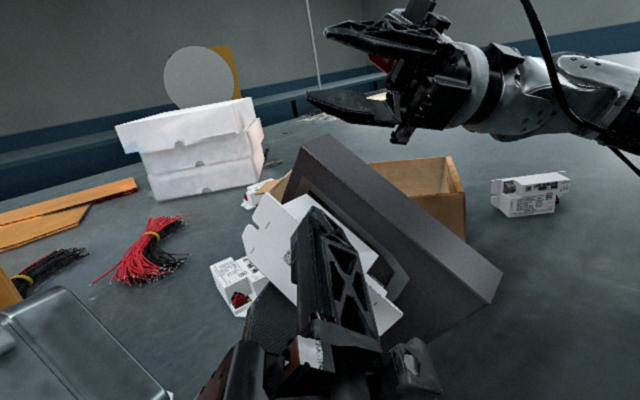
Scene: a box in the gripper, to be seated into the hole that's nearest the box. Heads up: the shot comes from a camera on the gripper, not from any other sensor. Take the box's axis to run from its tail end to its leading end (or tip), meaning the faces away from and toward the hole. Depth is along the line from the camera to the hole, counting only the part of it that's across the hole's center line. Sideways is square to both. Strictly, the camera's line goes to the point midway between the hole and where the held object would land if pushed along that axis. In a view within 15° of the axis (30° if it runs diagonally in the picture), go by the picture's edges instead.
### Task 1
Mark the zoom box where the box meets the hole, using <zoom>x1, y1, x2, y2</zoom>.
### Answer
<zoom>260, 110, 490, 340</zoom>
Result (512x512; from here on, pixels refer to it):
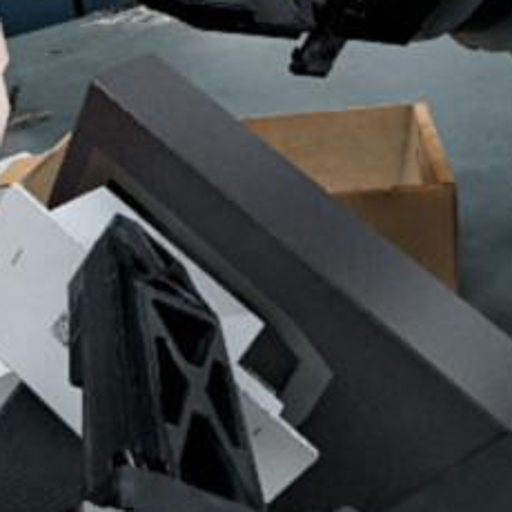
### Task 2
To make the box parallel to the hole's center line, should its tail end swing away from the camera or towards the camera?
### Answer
away
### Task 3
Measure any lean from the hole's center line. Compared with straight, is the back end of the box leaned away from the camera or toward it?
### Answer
Toward the camera
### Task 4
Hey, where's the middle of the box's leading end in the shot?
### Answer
(159, 323)
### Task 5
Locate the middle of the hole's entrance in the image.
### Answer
(175, 312)
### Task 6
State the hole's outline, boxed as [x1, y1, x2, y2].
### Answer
[67, 176, 315, 440]
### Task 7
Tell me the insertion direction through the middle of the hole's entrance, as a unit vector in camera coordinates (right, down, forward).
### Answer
[0.62, -0.39, 0.68]
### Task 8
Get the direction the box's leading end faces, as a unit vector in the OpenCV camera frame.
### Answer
[0.46, -0.25, 0.86]
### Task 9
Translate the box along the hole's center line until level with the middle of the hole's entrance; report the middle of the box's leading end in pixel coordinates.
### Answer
(175, 310)
